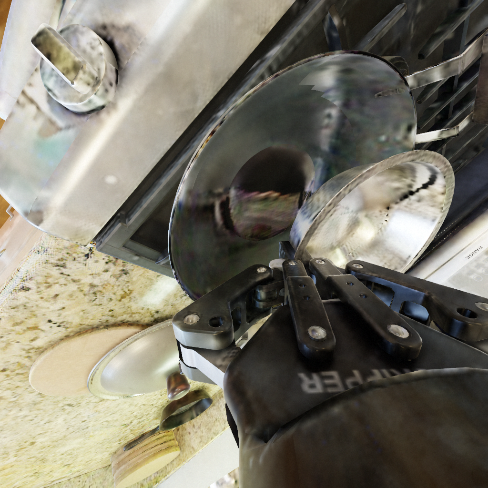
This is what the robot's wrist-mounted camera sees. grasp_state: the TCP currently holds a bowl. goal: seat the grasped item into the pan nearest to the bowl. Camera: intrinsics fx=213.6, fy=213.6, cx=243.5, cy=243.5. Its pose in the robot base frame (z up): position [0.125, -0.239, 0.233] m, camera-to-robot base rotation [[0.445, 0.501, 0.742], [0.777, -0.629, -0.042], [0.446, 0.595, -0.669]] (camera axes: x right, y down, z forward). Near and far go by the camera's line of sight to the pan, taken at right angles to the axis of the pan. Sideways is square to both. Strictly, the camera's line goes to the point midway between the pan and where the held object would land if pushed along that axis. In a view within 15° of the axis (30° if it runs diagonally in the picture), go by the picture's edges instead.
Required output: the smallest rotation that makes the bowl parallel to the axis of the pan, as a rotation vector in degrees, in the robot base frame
[-3, 8, 0]
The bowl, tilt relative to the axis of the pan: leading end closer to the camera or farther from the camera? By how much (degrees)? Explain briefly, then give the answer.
If it were straight, the bowl would be seen about 59° from end-on
It's seen about 50° from end-on
Its tail end leans 59 - 50 = 9° closer to the camera, so its leading end points farther from the camera
Final answer: Farther, 9 degrees
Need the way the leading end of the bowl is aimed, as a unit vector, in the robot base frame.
[0.14, 0.05, -0.99]
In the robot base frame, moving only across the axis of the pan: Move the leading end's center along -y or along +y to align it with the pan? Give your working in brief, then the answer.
Move down in the image ≈ 20.0 mm, along [0.31, -0.95, 0.00]
Move farther from the camera ≈ 4.3 mm, along [0.95, 0.31, 0.00]
y: 20.0 × -0.95 + 4.3 × 0.31 = -17.7 mm
Final answer: -y
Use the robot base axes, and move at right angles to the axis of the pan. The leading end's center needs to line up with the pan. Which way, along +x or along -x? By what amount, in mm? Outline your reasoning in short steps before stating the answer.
Move down in the image ≈ 20.0 mm, along [0.31, -0.95, 0.00]
Move farther from the camera ≈ 4.3 mm, along [0.95, 0.31, 0.00]
x: 20.0 × 0.31 + 4.3 × 0.95 = 10.3 mm
Final answer: +x, 10.3 mm
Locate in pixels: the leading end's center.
[329, 219]
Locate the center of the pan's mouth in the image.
[304, 227]
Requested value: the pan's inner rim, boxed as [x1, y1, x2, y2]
[171, 57, 409, 312]
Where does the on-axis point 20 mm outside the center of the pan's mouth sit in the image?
[317, 238]
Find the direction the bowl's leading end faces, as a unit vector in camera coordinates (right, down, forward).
[-0.34, -0.55, 0.77]
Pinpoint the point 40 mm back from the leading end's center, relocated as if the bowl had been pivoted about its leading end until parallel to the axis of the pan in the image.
[365, 246]
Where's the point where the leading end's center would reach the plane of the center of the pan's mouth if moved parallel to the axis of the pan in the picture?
[315, 209]
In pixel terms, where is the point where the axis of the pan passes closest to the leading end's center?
[316, 237]
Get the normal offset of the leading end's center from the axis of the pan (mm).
20.5 mm
